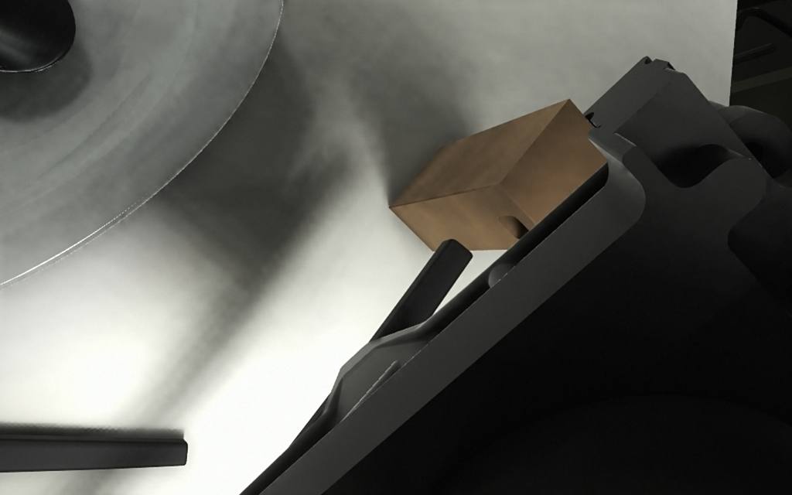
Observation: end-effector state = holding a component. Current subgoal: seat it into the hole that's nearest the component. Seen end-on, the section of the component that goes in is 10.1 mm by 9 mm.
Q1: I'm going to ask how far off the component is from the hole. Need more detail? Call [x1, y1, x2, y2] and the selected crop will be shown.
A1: [330, 140, 570, 380]
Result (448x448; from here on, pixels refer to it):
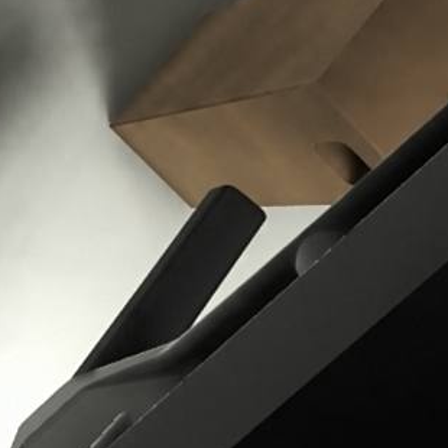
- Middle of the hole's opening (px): (346, 163)
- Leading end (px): (240, 201)
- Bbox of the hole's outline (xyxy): [308, 140, 386, 186]
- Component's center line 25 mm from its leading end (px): (150, 325)
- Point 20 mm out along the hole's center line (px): (272, 256)
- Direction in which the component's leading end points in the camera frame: [0.58, -0.77, 0.26]
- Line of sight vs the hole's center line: 68°
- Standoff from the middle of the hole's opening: 15.6 mm
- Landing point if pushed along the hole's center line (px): (297, 130)

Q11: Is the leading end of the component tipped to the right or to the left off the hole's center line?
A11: Left

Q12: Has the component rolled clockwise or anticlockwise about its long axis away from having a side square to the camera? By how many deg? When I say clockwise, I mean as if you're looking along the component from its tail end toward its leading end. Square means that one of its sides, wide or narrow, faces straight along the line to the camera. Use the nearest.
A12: Clockwise, 14°

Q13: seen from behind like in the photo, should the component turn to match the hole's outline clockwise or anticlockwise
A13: clockwise

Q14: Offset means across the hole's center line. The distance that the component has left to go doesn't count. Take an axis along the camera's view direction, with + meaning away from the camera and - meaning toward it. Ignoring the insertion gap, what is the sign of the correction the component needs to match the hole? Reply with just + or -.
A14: -
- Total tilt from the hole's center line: 3°
